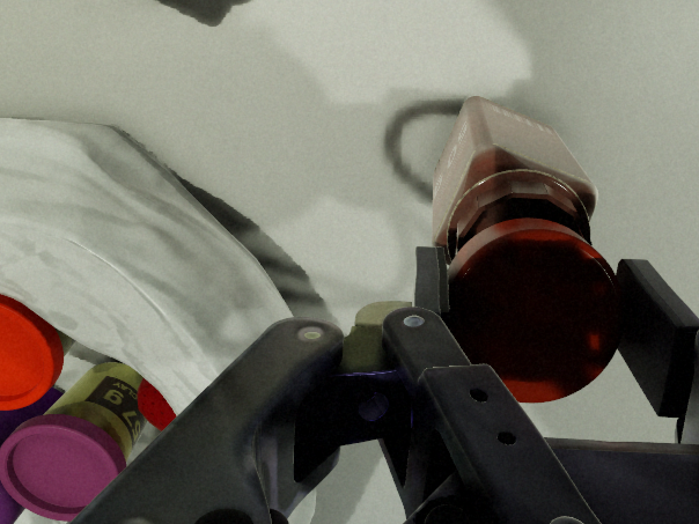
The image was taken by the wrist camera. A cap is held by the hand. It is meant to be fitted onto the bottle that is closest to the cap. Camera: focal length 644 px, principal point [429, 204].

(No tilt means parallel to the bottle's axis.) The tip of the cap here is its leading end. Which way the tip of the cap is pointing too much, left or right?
It points too much to the left.
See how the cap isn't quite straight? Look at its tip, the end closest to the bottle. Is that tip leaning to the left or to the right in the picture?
Left
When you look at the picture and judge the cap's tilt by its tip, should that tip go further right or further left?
The tip should go further right.
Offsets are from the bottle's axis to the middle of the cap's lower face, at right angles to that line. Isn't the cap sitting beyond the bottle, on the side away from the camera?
Yes
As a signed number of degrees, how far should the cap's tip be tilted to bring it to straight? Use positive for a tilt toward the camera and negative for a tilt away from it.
+11°
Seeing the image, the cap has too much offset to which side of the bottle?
The left
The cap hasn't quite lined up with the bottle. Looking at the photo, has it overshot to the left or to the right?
It has overshot to the left.
